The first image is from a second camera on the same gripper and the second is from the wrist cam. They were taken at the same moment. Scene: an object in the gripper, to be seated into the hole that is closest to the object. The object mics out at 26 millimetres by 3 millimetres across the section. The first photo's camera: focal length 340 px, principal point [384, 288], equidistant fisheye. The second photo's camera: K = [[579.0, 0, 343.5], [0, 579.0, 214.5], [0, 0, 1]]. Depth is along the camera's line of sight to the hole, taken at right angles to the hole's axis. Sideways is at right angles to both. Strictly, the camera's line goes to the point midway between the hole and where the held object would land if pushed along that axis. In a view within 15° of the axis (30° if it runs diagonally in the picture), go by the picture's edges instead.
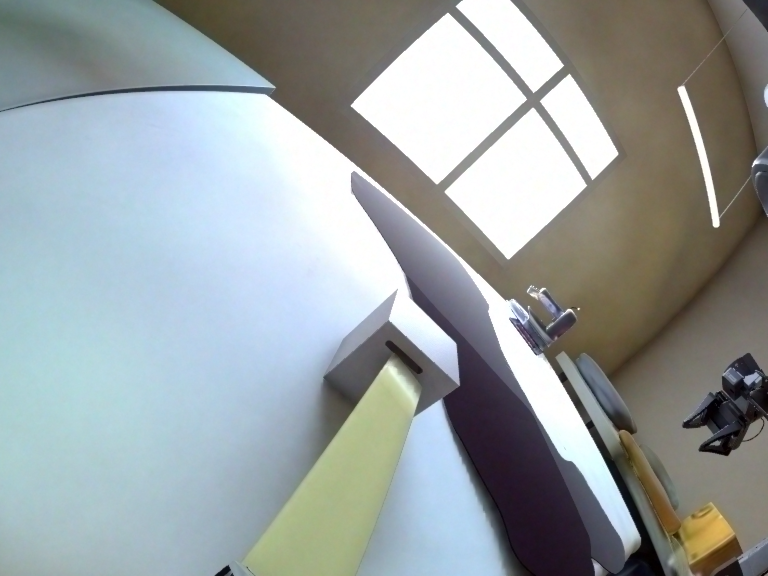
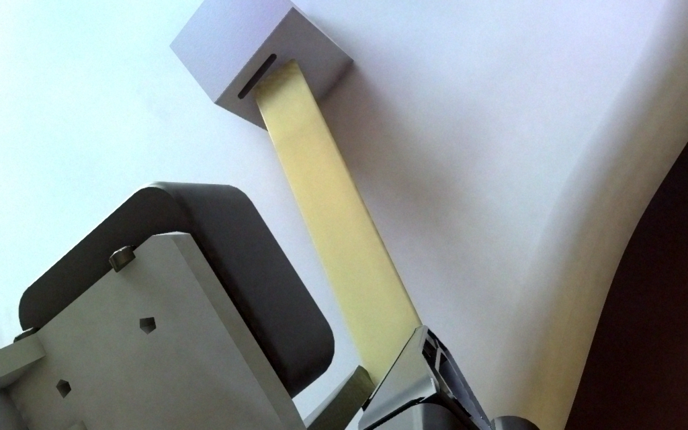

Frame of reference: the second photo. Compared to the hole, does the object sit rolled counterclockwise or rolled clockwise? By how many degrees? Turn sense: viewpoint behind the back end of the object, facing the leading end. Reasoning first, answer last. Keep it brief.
Across its leading end, its midline runs from [252, 91] to [294, 59]
Matched to the hole, that would run from [254, 92] to [293, 57]
So it's rolled about 5° clockwise
So: Clockwise, 5°
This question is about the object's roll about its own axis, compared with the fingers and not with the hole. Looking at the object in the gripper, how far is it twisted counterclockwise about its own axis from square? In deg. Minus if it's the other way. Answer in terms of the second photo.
-5
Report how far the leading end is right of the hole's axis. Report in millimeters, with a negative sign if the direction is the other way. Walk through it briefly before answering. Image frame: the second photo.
Leading end at [273, 75], hole at [257, 76]
Gap along the axis ≈ 4.9 mm
Pushed straight in, it lands at [268, 69]
Its miss has a component of 13.1 px right
Scale that way ≈ 2.09 px/mm
Offset = 13.1 / 2.09 = 6.3 mm
So: 6.3
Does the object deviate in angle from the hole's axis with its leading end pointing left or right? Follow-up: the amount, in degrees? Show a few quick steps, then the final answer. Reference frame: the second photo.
Leading end at [273, 75]
50 mm back along its center line: [307, 152]
If it were straight, that would be at [331, 139]
The difference has a component of 26.3 px left
At about 2.3 px/mm, that's 26.3 / 2.3 = 11.4 mm
Its back end leans asin(11.4 / 50) = 13° that way, so its leading end points right
So: Right, 13°
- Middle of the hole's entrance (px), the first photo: [404, 357]
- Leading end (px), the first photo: [407, 371]
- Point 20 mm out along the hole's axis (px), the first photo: [400, 378]
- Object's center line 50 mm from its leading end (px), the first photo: [387, 413]
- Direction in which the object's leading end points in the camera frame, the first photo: [0.23, -0.12, 0.97]
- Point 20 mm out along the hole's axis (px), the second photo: [278, 100]
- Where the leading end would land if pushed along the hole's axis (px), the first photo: [408, 367]
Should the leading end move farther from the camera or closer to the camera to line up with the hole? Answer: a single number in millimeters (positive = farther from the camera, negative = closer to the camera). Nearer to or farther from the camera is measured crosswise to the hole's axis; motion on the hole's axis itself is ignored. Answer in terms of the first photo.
-5.8
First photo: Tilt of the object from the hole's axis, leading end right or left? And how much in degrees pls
Right, 6°
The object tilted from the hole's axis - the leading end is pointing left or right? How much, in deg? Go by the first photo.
Right, 6°
